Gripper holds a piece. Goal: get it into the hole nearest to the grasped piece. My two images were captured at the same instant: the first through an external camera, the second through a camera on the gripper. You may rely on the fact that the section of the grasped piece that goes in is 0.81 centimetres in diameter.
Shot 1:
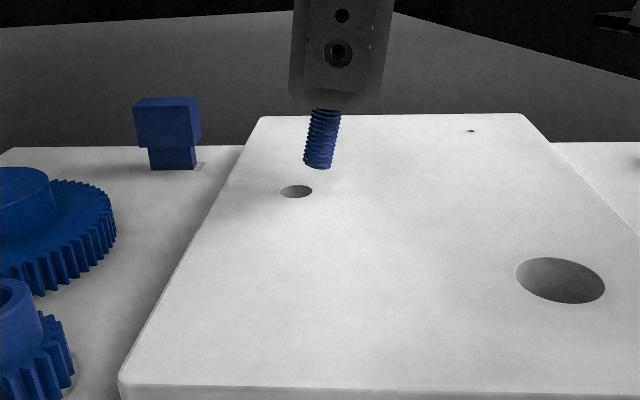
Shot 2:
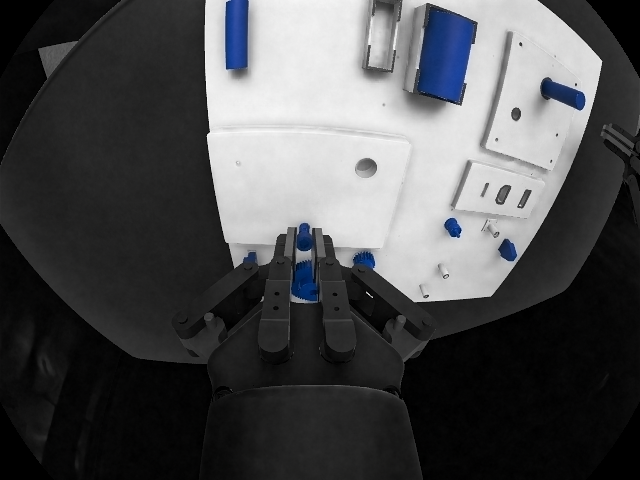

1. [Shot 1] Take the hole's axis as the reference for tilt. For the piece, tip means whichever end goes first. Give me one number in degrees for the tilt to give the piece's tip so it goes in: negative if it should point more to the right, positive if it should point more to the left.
-13°
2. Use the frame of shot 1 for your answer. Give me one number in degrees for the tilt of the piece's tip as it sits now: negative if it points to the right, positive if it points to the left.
+13°
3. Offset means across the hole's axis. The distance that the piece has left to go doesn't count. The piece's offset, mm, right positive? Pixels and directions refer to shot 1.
6 mm
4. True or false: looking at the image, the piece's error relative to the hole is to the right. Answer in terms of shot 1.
True
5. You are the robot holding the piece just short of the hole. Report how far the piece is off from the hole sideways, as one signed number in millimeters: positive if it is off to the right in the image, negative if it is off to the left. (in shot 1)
+6 mm
